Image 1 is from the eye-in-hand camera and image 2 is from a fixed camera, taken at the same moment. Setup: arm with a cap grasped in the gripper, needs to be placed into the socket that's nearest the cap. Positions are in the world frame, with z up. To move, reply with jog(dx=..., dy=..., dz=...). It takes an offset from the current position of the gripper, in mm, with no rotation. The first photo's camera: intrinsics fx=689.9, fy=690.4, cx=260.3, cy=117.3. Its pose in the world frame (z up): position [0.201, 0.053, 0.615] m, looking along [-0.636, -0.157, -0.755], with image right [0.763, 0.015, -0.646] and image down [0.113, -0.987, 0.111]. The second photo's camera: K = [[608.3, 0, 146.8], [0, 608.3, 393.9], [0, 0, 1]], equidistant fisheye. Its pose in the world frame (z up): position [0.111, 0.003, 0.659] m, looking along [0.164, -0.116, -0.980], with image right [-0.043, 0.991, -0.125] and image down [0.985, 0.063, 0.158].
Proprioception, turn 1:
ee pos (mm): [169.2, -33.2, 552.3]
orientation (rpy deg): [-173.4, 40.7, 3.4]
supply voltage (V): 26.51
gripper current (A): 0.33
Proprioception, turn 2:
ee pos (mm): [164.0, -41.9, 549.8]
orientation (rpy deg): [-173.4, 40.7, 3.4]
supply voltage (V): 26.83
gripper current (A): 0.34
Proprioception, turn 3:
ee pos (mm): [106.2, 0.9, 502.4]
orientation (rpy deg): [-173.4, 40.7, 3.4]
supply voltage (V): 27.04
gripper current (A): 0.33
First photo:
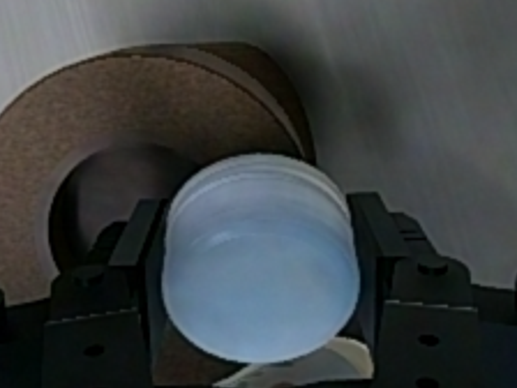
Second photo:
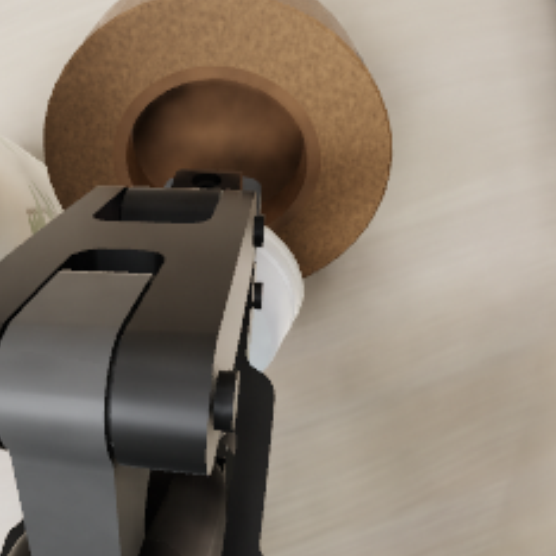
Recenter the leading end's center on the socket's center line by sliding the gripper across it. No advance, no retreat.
jog(dx=-21.1, dy=-3.5, dz=18.1)
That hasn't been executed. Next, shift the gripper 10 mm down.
jog(dx=0.0, dy=0.0, dz=-10.0)
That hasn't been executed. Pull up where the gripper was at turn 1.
[169.2, -33.2, 552.3]
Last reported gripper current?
0.33 A
